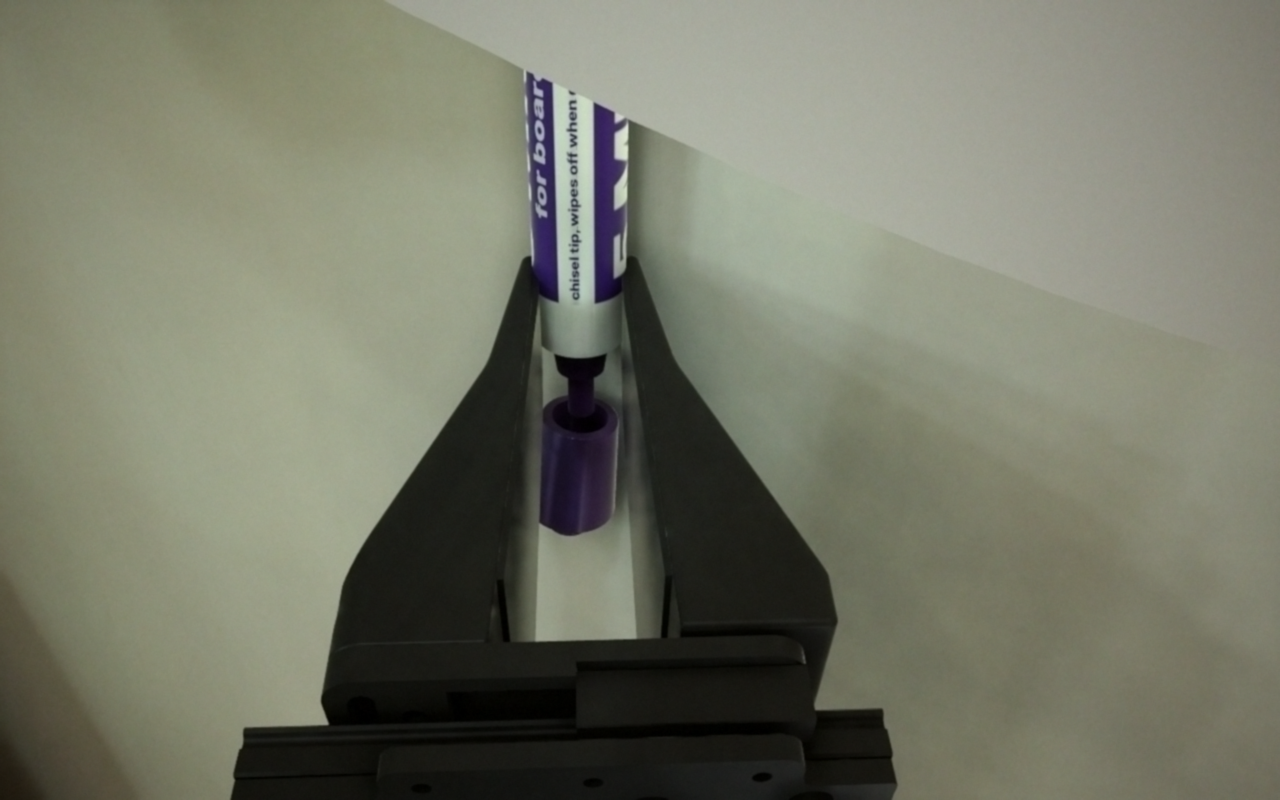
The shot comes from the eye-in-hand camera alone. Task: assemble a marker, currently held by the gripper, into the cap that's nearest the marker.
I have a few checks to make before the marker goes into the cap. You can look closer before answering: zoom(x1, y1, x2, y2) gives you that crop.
zoom(470, 280, 660, 470)
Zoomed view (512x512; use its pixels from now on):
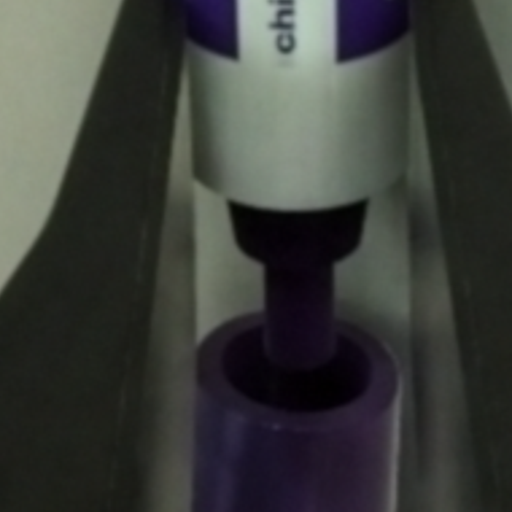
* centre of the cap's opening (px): (296, 366)
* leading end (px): (300, 371)
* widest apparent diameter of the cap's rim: 153 px
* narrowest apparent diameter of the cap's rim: 89 px
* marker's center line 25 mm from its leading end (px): (296, 73)
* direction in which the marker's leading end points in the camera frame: [-0.02, 0.81, 0.58]

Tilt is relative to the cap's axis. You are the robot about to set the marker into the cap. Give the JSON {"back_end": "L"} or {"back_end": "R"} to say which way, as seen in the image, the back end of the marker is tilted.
{"back_end": "L"}

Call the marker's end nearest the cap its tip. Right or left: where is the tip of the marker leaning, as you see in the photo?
right

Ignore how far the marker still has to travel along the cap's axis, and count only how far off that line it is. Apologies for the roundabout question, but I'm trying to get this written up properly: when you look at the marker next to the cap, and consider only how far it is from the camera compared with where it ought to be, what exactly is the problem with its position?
It's too close to the camera

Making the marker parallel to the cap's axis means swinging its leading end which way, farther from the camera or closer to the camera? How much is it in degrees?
closer, 1°
